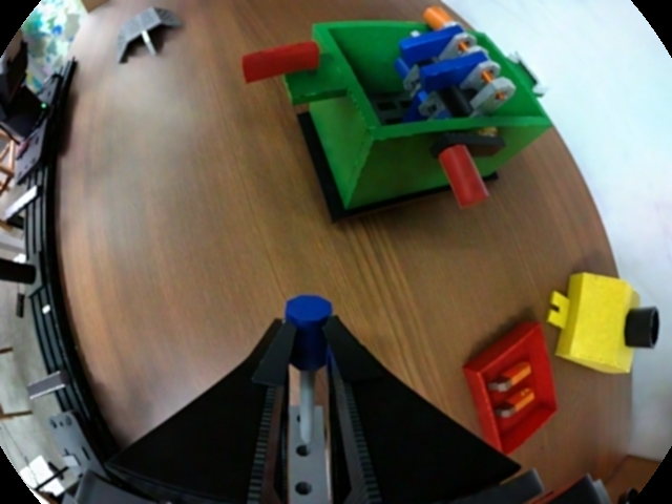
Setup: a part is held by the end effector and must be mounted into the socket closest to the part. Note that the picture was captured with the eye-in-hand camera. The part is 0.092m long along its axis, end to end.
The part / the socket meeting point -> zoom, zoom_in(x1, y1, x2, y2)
zoom_in(260, 390, 370, 500)
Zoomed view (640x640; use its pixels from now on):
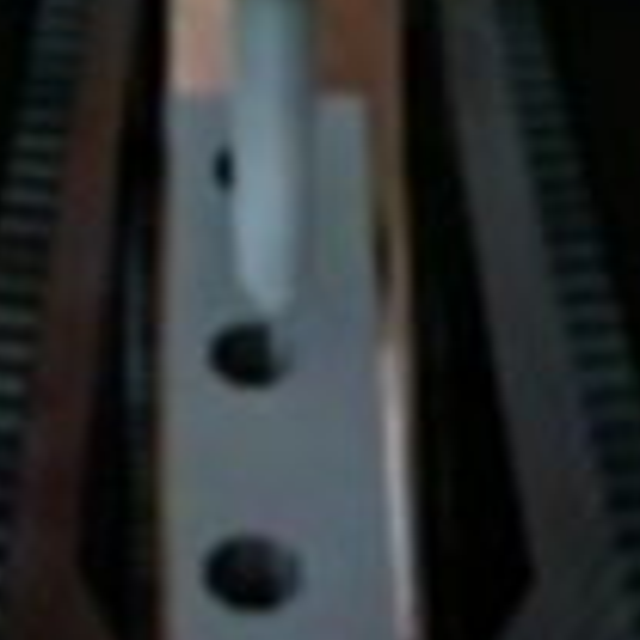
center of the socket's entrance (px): (252, 354)
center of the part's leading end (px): (275, 302)
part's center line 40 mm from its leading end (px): (275, 65)
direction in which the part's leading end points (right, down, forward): [-0.07, 0.94, 0.35]
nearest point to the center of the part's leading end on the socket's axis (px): (250, 274)
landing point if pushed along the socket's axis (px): (276, 381)
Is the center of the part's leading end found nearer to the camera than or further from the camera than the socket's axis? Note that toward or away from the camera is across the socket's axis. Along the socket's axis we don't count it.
nearer
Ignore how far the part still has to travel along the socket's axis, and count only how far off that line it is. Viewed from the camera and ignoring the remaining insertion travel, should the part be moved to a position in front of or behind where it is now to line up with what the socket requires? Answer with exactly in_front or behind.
behind
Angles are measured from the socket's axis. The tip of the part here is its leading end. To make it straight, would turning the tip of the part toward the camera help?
Yes
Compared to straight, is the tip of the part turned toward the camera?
No
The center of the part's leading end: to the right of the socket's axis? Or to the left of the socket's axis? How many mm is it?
right, 2.3 mm
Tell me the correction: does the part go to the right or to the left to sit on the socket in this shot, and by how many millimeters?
To the left, 2.3 millimeters
